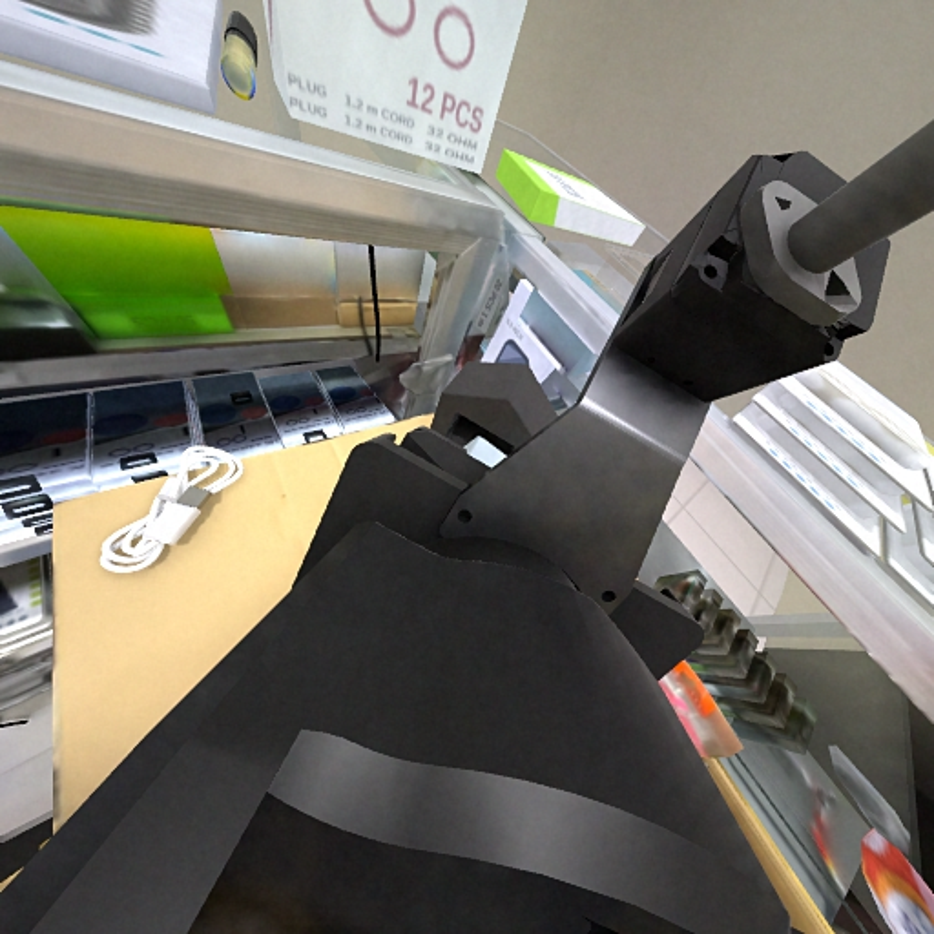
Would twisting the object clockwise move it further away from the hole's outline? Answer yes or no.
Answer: Yes
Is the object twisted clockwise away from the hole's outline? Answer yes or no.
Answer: Yes
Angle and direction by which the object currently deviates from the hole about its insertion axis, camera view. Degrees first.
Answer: 13° clockwise
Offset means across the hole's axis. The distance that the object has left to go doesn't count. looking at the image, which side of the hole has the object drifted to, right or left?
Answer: right
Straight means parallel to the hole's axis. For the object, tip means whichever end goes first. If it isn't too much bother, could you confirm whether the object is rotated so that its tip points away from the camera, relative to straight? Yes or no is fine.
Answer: No
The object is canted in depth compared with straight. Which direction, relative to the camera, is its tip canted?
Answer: Toward the camera
